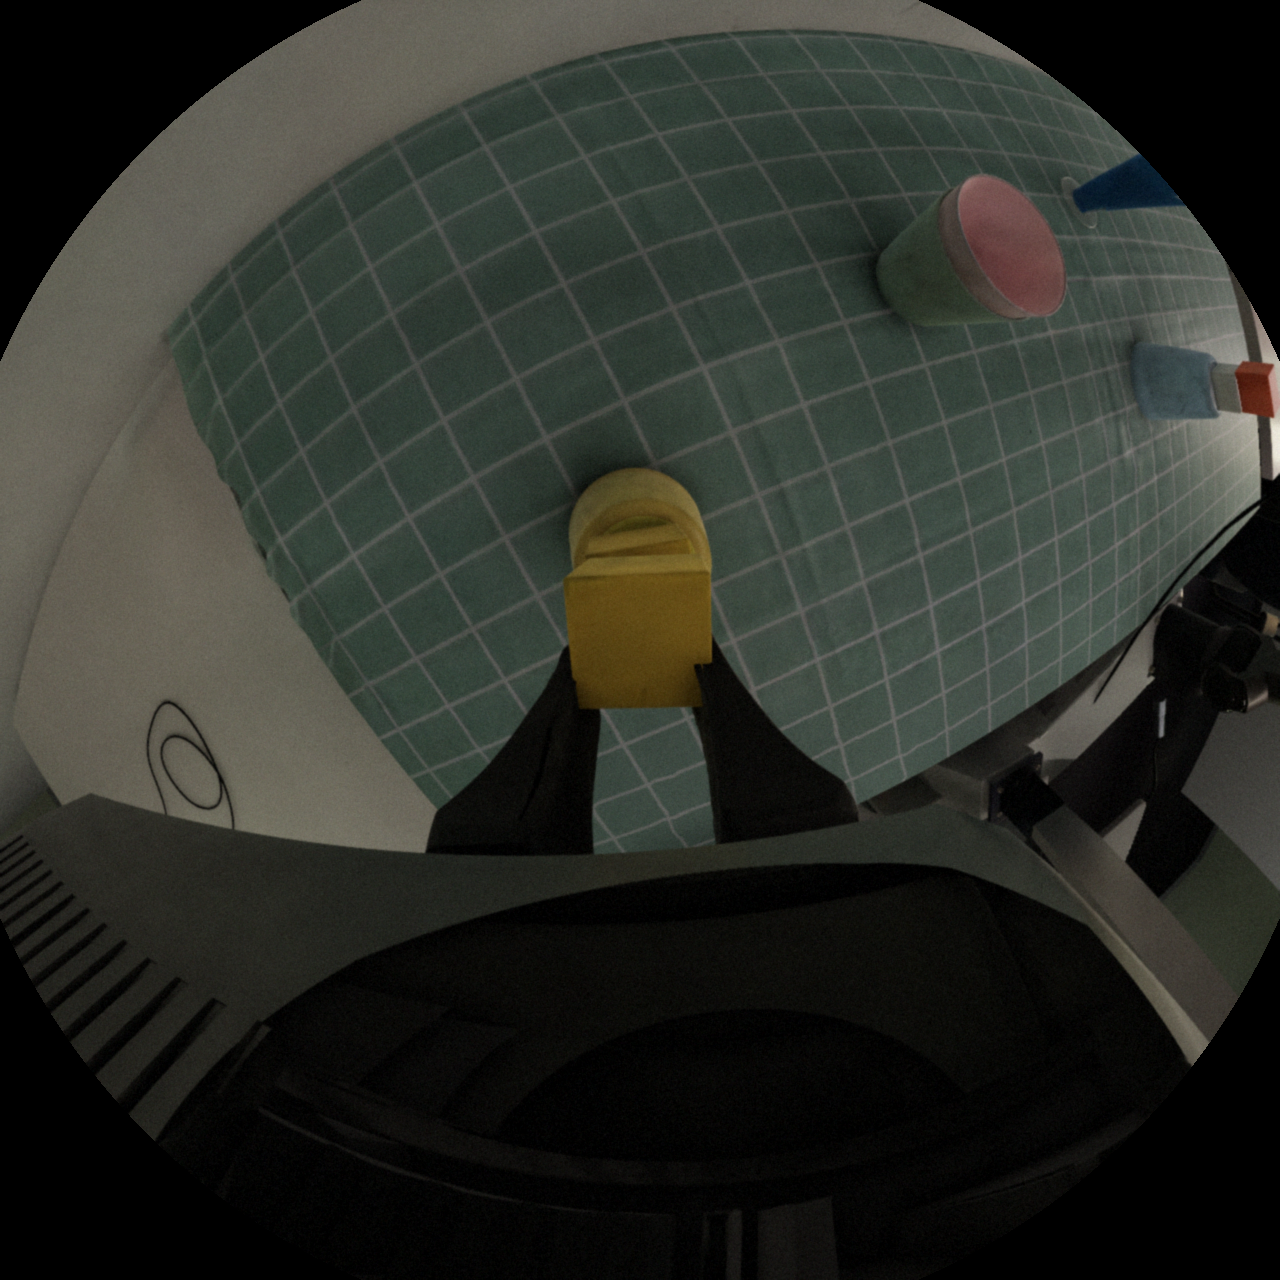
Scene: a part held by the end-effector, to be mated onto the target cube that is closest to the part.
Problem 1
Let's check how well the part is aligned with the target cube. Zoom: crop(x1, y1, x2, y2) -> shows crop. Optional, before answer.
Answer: crop(520, 480, 710, 670)
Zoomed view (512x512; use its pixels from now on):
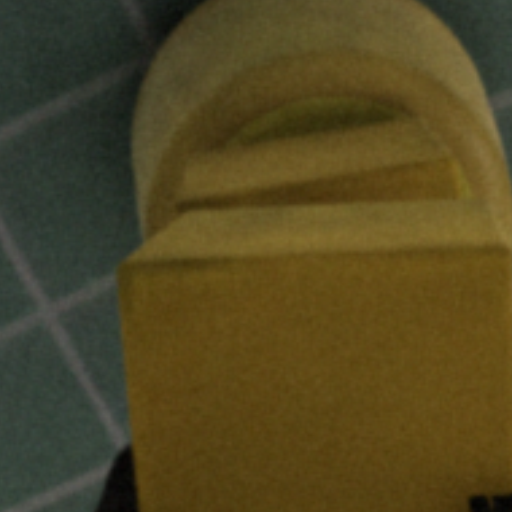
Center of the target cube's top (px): (337, 312)
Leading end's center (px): (342, 351)
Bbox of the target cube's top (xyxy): [171, 155, 491, 460]
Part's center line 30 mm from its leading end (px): (325, 428)
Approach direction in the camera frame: [-0.04, -0.38, 0.92]
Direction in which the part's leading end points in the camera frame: [0.07, -0.30, 0.95]
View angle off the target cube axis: 17 degrees
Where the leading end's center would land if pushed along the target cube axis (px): (335, 316)
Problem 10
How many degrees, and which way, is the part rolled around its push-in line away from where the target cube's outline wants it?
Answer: 6° clockwise.
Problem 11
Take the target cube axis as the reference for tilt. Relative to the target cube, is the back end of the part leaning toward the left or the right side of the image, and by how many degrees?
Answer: Toward the left side, 5 degrees
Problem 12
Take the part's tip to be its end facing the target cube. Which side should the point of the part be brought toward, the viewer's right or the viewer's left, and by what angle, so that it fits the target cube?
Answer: The viewer's left, 5°
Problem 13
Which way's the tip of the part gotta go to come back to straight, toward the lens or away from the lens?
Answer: Toward
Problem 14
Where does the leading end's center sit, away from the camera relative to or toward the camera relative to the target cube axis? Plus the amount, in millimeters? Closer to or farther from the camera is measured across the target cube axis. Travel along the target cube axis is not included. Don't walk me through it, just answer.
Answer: 0 mm
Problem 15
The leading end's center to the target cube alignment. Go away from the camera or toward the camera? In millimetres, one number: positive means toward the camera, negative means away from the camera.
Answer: 0
